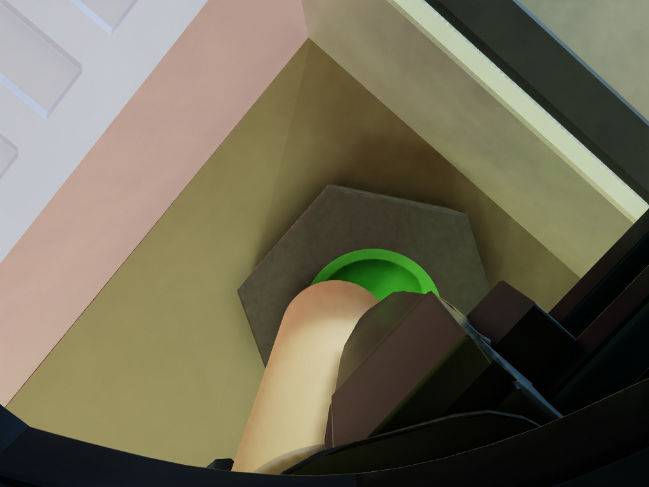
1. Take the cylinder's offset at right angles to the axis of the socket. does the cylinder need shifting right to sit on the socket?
yes
